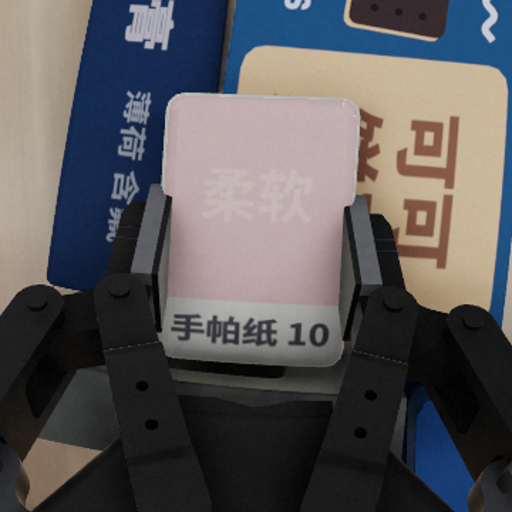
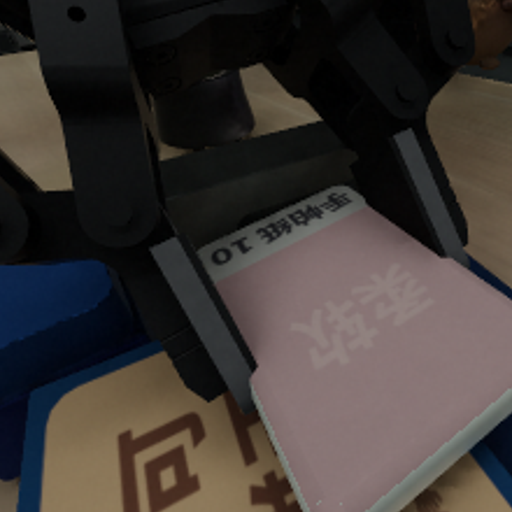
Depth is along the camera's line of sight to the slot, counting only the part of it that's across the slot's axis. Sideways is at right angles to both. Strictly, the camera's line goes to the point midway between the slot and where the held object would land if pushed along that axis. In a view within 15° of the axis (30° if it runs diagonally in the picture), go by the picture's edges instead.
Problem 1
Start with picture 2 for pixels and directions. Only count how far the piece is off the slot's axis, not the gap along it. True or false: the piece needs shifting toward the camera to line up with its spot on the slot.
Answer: False

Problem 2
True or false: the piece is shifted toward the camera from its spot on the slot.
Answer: True

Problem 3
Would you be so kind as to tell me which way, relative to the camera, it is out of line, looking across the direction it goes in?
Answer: Toward the camera

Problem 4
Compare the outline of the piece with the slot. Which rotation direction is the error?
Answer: Counterclockwise

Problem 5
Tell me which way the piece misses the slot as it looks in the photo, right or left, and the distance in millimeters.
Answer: Left, 12.6 millimeters
